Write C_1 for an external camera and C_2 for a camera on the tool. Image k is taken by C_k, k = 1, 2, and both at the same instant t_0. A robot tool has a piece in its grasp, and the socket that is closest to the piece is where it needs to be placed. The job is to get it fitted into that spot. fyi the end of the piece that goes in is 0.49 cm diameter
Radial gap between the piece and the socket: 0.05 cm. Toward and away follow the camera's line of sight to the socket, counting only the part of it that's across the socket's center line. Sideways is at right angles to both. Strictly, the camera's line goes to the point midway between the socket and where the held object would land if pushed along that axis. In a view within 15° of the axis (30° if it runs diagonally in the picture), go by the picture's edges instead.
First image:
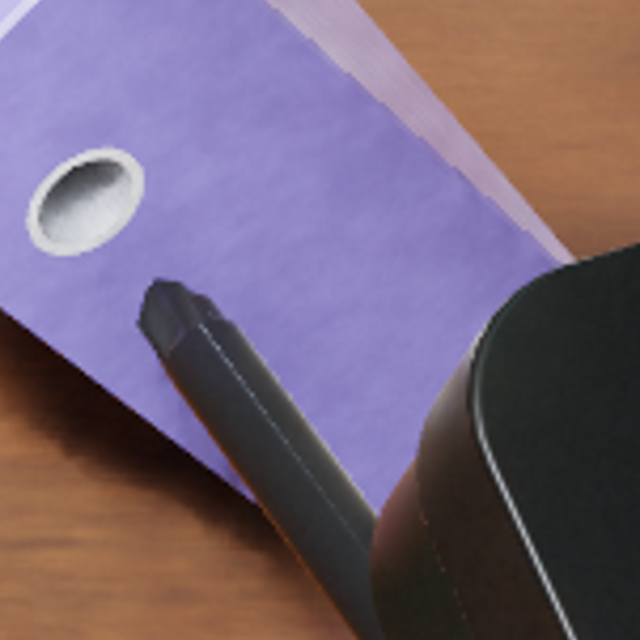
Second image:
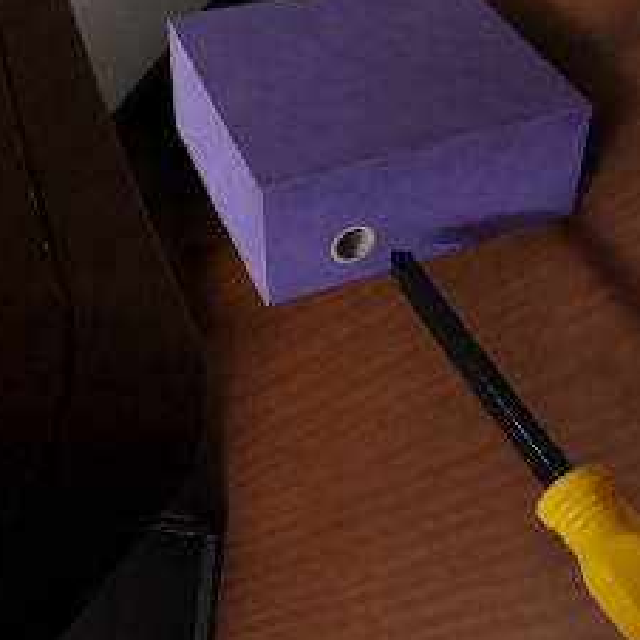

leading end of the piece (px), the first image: [155, 286]
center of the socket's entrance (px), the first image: [85, 202]
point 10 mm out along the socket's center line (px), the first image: [169, 310]
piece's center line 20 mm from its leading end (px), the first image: [324, 518]
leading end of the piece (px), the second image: [393, 253]
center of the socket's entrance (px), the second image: [353, 244]
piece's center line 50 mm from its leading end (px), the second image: [581, 504]
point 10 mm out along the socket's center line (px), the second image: [381, 287]
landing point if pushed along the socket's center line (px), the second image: [383, 238]
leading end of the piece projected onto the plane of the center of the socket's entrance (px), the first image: [125, 248]
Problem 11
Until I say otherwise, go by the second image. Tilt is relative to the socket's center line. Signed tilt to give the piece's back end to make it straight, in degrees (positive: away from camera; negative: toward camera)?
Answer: -2°
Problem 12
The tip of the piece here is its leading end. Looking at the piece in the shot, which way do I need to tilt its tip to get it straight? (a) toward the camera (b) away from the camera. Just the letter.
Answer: b
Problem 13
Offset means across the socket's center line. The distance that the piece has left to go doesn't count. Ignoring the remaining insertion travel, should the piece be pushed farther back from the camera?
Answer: No.
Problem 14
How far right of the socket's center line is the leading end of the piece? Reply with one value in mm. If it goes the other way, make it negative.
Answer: 4.3
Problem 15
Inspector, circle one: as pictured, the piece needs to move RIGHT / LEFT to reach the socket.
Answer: Left
